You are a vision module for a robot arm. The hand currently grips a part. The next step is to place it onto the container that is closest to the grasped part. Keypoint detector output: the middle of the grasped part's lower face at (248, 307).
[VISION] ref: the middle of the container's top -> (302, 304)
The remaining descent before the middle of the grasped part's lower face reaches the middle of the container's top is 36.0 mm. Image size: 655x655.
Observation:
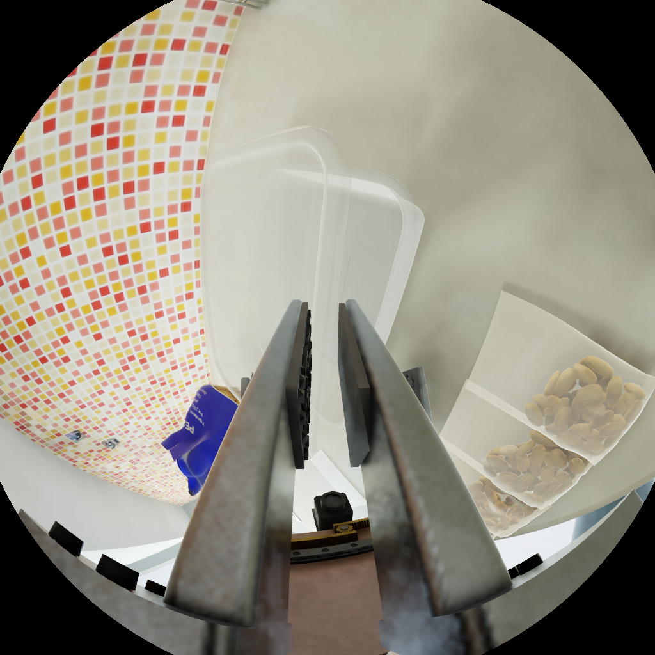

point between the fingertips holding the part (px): (323, 333)
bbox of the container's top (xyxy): [257, 160, 426, 439]
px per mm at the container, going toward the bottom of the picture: 1.6
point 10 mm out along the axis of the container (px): (289, 309)
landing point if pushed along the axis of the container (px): (300, 291)
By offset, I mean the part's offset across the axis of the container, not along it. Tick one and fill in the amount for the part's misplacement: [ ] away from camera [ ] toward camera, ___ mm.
Toward camera, 2.1 mm
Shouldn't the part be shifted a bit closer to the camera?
No
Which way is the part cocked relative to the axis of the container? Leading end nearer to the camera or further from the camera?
further
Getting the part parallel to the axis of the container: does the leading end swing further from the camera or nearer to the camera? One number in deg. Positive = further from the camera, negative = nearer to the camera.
-4.1
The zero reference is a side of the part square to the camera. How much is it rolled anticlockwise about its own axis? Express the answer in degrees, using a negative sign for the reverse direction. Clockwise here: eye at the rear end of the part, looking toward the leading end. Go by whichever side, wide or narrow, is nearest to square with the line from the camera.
-28.0
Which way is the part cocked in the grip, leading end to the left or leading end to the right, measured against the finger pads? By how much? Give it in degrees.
Hard to tell from this view: probably between 24.0° right and 53.0° right. A closer look or another angle would help.
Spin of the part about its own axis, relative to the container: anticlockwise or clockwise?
anticlockwise
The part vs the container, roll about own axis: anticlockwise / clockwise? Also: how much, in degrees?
6.4° anticlockwise
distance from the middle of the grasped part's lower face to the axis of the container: 8.4 mm
